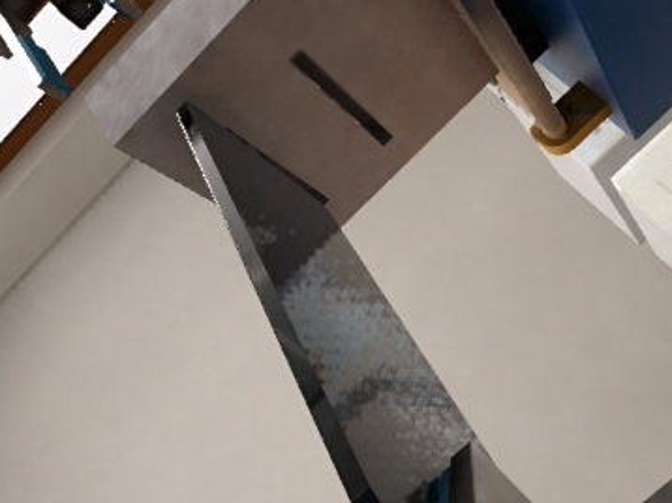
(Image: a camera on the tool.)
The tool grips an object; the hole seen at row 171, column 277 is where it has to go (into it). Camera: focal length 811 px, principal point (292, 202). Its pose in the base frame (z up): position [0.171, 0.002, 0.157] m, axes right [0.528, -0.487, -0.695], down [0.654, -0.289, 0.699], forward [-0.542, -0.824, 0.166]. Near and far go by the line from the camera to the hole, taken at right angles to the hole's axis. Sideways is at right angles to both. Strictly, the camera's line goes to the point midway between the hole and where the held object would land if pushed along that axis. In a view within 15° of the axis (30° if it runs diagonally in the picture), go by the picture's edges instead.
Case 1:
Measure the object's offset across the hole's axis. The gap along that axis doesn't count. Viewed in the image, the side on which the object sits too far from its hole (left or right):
Left
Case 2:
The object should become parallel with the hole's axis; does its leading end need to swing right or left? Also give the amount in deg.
4 degrees left
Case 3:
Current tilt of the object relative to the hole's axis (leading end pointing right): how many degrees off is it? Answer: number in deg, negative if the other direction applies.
+4
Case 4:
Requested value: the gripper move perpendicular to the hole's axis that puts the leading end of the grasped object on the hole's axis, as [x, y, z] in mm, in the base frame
[1.9, -28.1, 2.0]
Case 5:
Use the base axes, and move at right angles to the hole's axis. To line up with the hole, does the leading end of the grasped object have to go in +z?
Yes
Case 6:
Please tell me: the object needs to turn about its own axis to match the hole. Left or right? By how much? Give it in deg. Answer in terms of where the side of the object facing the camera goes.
1 degree right
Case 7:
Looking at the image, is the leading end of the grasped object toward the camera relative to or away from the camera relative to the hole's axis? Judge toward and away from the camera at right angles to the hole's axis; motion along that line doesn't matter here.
Toward
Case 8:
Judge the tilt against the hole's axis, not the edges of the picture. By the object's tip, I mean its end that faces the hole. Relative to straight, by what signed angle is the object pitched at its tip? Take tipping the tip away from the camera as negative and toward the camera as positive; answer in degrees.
-17°
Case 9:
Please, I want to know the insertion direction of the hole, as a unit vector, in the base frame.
[-1.00, -0.07, 0.00]
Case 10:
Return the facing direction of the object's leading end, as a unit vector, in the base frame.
[-0.93, -0.36, -0.01]
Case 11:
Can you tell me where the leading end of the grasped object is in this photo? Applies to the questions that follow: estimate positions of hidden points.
(255, 160)
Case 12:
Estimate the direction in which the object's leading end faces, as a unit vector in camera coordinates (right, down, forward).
[-0.31, -0.51, 0.80]
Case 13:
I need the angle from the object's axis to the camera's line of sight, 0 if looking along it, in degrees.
33
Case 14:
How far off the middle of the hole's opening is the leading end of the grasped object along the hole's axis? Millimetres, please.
12.8 mm
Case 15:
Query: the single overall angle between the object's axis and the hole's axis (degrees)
17
